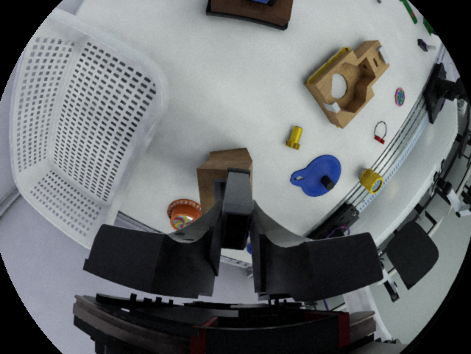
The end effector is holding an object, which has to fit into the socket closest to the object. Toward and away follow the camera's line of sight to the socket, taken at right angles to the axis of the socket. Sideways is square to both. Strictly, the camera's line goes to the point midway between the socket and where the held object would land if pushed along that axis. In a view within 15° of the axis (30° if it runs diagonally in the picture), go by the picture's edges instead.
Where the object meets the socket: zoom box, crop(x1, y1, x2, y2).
crop(150, 130, 280, 260)
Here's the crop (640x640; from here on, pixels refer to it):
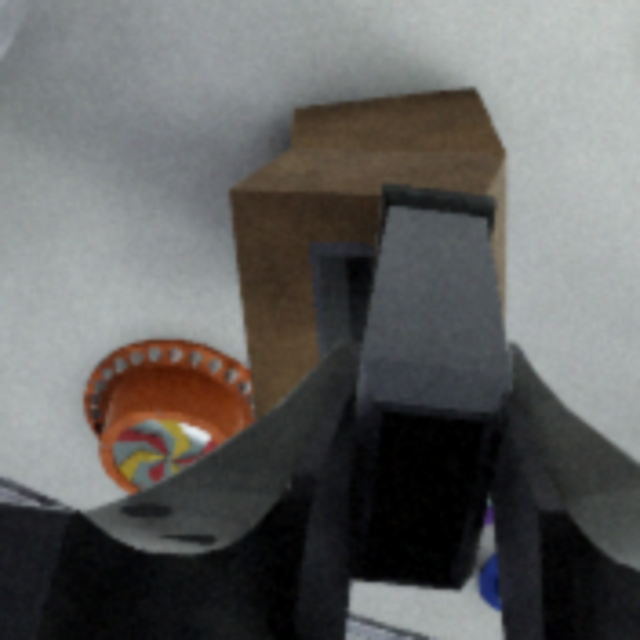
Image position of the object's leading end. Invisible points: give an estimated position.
[427, 273]
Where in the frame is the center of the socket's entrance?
[380, 341]
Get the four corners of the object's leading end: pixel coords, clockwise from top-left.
[383, 182], [495, 196], [469, 358], [364, 346]
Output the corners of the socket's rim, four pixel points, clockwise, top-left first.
[318, 254], [436, 261], [439, 422], [331, 411]
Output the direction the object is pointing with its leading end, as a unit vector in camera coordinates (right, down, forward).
[0.02, -0.32, 0.95]
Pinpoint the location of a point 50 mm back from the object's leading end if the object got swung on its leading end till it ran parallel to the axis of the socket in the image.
[368, 377]
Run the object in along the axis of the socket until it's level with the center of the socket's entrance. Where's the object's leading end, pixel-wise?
[434, 261]
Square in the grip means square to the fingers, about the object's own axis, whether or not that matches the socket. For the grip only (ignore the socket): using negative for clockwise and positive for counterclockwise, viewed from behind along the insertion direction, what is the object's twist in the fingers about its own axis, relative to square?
-7°
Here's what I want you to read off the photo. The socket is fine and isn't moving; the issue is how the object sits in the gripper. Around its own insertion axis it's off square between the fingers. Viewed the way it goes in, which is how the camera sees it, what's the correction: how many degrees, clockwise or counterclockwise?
7 degrees counterclockwise
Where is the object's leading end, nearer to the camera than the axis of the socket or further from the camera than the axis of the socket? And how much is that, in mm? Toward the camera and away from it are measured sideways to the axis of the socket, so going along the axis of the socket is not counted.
nearer, 27.1 mm
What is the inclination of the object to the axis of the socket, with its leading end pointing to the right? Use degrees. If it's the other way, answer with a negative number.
-10
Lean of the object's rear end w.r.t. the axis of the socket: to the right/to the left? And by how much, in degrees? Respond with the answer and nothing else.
right, 10 degrees
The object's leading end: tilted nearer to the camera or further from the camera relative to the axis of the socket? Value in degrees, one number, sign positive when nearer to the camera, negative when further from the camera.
-6
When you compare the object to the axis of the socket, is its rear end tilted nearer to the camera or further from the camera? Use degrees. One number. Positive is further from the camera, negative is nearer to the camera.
-6
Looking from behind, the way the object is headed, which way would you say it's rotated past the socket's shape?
Clockwise.
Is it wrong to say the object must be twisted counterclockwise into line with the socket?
No
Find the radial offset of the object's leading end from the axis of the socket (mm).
27.1 mm
